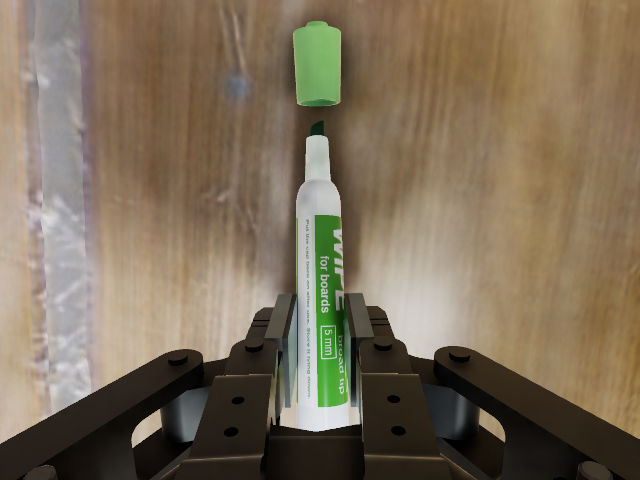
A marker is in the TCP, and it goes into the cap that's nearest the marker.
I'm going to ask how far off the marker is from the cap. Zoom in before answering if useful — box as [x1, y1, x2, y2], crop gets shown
[240, 90, 380, 230]
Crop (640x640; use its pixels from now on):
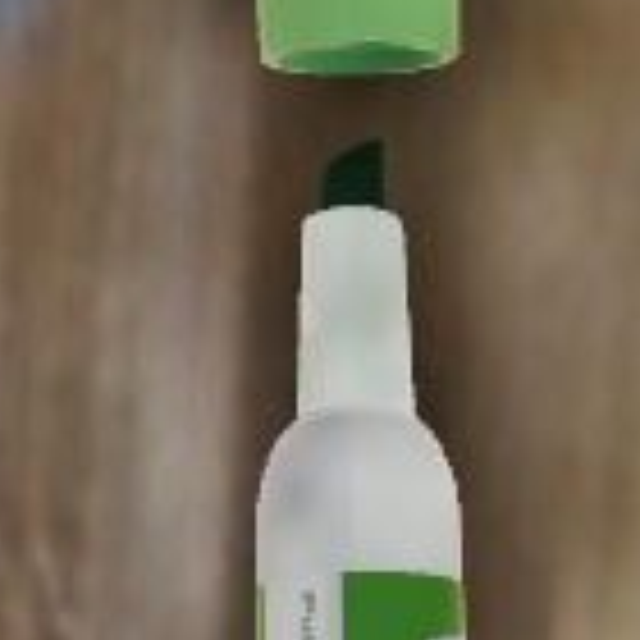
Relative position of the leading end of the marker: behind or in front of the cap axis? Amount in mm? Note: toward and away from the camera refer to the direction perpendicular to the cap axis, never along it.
Can't tell exactly from this view: somewhere between 0.0 mm and 10.0 mm behind. I'd look again from closer, or from another side.
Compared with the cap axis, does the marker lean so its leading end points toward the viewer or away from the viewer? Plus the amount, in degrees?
14 deg away
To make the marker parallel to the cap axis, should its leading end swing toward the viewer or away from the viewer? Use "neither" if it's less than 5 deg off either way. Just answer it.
Toward
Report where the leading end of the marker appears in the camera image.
[361, 140]
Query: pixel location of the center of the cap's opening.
[359, 59]
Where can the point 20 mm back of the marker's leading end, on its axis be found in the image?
[366, 383]
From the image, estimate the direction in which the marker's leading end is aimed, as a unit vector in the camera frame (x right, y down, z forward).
[-0.02, -0.99, 0.10]
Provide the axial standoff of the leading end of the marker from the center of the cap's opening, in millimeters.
6.0
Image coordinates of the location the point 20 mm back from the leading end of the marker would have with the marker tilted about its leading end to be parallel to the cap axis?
[368, 391]
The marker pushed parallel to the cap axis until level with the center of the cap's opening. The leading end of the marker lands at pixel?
[360, 63]
